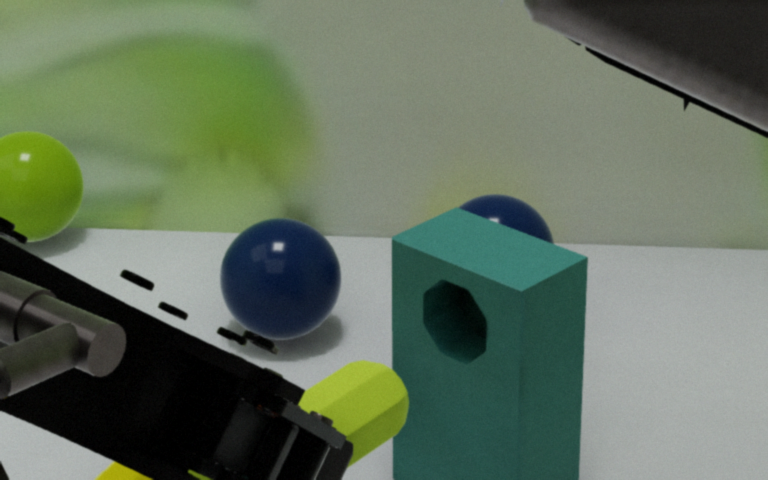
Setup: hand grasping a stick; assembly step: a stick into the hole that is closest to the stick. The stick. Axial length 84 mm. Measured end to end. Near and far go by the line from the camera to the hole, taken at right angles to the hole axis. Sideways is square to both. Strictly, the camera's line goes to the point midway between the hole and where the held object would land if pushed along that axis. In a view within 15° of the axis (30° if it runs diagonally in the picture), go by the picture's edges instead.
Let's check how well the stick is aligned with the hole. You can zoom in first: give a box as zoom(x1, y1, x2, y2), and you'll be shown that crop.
zoom(290, 140, 630, 480)
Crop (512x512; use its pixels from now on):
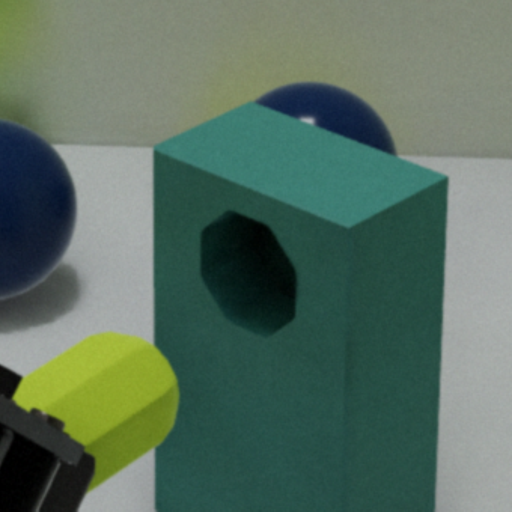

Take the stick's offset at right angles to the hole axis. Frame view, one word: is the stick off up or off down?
down

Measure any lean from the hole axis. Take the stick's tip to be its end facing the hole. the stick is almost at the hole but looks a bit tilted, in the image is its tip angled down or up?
its tip is angled up.

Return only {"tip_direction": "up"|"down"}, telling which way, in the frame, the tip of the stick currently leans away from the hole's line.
{"tip_direction": "up"}

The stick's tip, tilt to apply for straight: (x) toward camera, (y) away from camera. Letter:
x

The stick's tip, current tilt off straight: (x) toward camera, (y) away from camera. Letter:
y

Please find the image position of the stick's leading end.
(144, 377)

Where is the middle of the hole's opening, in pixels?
(247, 274)

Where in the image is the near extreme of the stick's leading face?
(174, 361)

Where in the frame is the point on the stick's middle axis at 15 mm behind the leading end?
(78, 420)

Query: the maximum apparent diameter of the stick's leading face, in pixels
103 px

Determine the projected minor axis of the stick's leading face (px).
67 px

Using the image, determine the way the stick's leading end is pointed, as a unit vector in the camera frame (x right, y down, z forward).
[0.64, -0.37, 0.68]

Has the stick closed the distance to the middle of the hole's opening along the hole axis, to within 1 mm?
No

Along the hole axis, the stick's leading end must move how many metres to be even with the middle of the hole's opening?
0.028 m

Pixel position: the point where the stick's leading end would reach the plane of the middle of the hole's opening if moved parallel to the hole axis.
(269, 310)
